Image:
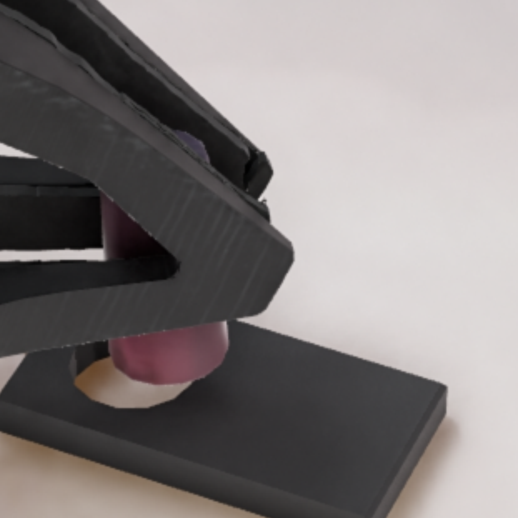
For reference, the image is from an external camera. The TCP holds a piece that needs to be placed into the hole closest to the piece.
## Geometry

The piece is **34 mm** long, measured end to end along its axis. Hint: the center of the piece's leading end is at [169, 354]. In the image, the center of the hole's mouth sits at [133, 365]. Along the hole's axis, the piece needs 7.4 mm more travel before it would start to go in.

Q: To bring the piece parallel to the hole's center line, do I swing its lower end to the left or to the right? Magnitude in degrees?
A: Left, 4°
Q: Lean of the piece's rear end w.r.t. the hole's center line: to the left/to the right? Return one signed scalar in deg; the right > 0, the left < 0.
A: -4
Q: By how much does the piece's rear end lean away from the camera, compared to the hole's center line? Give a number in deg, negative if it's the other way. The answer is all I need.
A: 7
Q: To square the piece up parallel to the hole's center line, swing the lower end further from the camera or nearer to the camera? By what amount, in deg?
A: Further, 7°
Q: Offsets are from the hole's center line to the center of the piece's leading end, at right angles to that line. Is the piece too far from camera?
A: No
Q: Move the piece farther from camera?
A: Yes
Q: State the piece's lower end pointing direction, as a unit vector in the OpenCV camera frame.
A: [0.05, 0.81, 0.59]
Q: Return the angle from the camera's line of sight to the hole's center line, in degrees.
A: 46°
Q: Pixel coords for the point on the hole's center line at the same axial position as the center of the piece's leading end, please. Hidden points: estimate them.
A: [132, 327]
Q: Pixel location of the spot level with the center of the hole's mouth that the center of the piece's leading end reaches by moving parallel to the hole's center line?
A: [169, 392]
